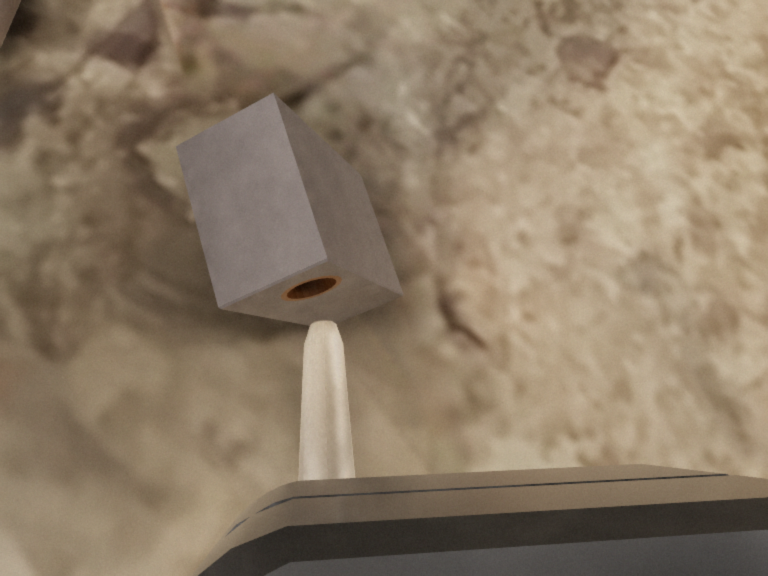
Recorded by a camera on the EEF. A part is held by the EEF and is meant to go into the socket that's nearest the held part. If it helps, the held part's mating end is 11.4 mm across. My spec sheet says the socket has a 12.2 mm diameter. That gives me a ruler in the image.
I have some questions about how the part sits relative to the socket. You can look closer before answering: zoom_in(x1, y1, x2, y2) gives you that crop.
zoom_in(200, 260, 450, 510)
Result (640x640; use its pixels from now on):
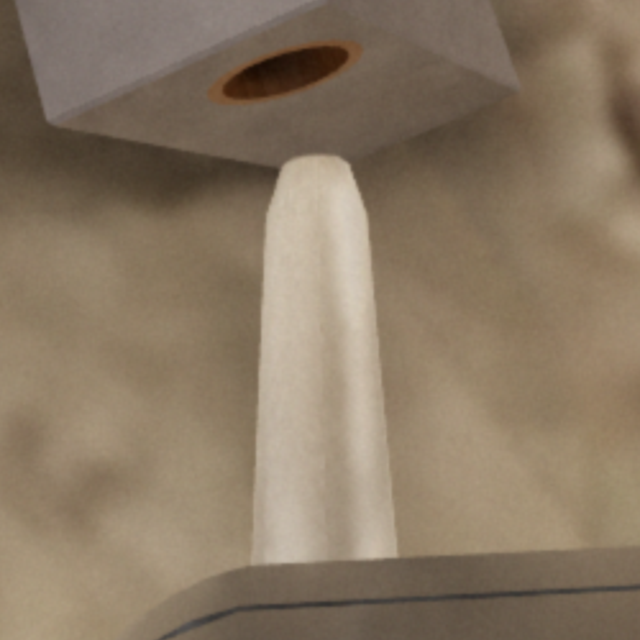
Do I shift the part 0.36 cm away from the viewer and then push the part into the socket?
Not yet. That move goes the wrong way. Swing the part's rear end 16° to the right, pivoting on its leading end. Shift the part 0.36 cm toward the viewer. Then slide it straight in.
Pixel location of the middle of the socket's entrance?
(286, 73)
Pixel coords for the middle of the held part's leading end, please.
(315, 160)
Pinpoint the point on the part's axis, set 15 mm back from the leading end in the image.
(318, 320)
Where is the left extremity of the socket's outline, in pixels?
(222, 93)
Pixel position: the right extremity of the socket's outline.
(349, 54)
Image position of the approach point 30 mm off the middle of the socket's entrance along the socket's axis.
(383, 386)
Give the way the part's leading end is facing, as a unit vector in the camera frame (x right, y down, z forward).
[-0.05, -0.96, 0.28]
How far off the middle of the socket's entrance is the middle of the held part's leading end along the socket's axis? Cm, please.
0.79 cm
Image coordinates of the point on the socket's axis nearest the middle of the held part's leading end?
(310, 152)
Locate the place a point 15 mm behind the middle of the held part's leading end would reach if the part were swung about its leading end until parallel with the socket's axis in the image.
(363, 312)
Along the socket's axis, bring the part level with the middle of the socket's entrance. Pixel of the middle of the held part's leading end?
(291, 83)
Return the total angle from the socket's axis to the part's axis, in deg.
16
